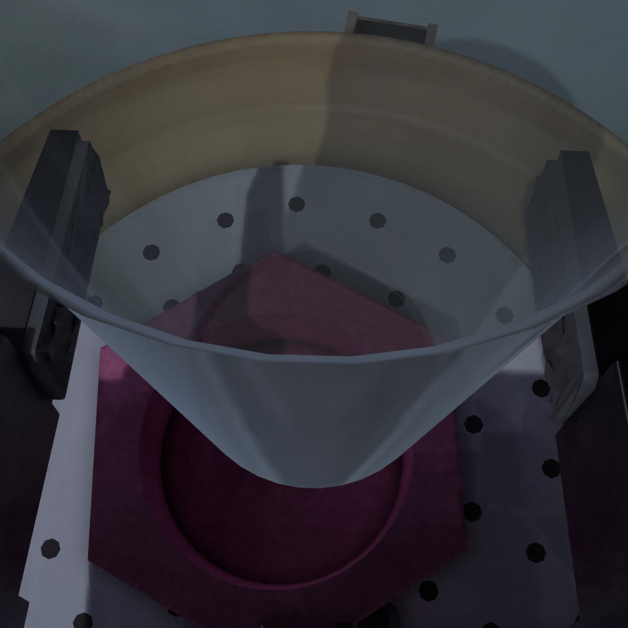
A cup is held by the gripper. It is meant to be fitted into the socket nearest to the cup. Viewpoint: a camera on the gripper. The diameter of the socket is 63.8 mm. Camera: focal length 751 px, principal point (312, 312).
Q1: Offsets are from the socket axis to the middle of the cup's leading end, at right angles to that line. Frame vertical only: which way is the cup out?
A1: Toward the top
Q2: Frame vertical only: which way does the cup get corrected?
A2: Toward the bottom
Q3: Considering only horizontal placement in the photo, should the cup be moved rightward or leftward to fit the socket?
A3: It should be moved leftward.
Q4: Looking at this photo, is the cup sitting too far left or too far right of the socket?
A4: It's sitting too far right.
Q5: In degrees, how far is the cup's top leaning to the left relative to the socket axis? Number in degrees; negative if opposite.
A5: -1
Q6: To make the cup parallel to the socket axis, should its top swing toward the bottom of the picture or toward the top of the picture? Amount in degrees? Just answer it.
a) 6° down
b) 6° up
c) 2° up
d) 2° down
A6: a
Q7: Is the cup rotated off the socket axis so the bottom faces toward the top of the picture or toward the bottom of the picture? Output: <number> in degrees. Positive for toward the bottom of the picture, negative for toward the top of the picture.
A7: 6
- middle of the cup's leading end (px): (313, 364)
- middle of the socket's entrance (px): (275, 444)
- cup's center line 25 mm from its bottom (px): (314, 321)
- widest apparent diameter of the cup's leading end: 243 px
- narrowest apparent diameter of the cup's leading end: 229 px
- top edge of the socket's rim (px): (277, 313)
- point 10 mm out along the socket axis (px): (273, 438)
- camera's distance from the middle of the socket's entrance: 17.8 cm
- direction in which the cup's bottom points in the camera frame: [0.00, 0.40, 0.92]
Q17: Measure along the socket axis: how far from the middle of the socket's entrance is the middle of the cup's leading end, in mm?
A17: Unclear when looking along the axis: about 5 to 23 mm. A side view would settle it.
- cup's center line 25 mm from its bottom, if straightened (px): (312, 334)
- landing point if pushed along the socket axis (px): (314, 375)
